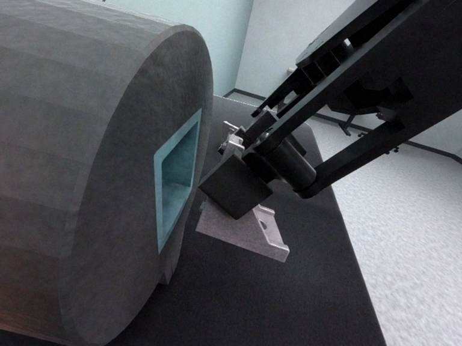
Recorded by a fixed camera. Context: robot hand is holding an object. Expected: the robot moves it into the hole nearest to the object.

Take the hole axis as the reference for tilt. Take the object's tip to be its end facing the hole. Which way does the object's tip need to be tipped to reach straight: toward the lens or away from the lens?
Away from the lens, by 3°.

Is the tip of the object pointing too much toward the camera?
Yes

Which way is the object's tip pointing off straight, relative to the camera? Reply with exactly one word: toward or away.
toward

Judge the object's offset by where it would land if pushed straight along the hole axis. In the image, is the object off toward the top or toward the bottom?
Top

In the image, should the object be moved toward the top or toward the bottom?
Bottom

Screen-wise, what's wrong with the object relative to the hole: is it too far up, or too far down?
It's too far up on the screen.

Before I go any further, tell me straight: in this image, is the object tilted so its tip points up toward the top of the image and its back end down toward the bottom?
Yes

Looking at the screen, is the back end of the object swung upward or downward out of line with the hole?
downward

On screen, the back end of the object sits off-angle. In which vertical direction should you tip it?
Up

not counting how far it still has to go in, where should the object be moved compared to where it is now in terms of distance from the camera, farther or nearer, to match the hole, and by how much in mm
nearer, 6 mm
